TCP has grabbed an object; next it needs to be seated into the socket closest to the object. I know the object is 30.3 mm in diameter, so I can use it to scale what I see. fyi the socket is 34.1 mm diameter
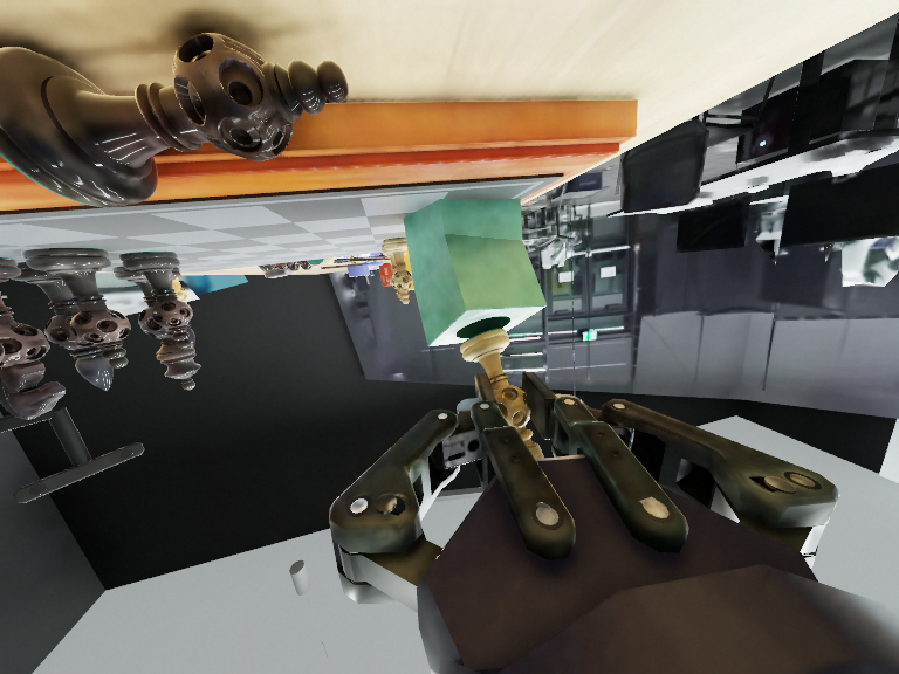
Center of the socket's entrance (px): (483, 328)
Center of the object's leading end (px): (482, 337)
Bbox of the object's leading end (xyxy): [459, 327, 504, 347]
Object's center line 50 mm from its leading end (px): (512, 418)
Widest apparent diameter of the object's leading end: 48 px
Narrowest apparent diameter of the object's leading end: 11 px
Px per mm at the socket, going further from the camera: 0.5
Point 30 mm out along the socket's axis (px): (497, 376)
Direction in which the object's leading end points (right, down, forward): [-0.32, -0.91, 0.26]
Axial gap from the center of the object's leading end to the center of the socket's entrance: 4 mm
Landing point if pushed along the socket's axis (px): (480, 331)
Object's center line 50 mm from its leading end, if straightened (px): (506, 420)
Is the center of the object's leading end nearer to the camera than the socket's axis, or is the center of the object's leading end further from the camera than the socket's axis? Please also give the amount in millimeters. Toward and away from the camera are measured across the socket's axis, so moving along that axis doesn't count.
Can't tell exactly from this view: probably between 2 mm nearer and 9 mm further. A closer look or another angle would help.
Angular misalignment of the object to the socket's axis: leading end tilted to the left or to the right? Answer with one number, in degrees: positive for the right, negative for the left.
-4.3
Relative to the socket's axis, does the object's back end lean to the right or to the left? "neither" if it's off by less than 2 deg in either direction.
Right
